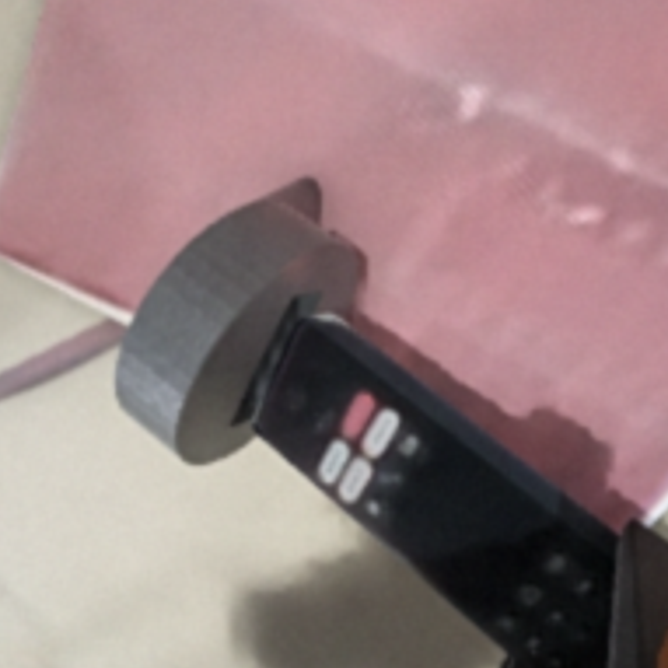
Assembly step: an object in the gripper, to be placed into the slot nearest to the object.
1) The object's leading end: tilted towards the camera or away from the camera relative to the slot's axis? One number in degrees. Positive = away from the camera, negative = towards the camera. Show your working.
If it were straight, the object would be seen about 70° from end-on
It's seen about 67° from end-on
Its rear end leans 70 - 67 = 3° towards the camera, so its leading end points away from the camera
Final answer: 3
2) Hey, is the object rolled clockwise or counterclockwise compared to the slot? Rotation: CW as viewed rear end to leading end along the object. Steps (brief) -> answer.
Across its leading end, its midline runs from (262, 417) to (309, 311)
Matched to the slot, that would run from (258, 419) to (314, 310)
So it's rolled about 7° counterclockwise
Final answer: counterclockwise
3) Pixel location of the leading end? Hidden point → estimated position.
(285, 367)
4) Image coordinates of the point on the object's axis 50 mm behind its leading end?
(413, 473)
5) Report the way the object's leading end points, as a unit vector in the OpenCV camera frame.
[-0.75, -0.60, 0.27]
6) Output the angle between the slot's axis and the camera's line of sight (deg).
69°
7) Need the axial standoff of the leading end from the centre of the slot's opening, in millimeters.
3.9 mm
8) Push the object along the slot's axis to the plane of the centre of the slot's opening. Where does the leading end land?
(275, 359)
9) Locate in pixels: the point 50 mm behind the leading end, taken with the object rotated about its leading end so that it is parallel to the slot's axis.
(419, 468)
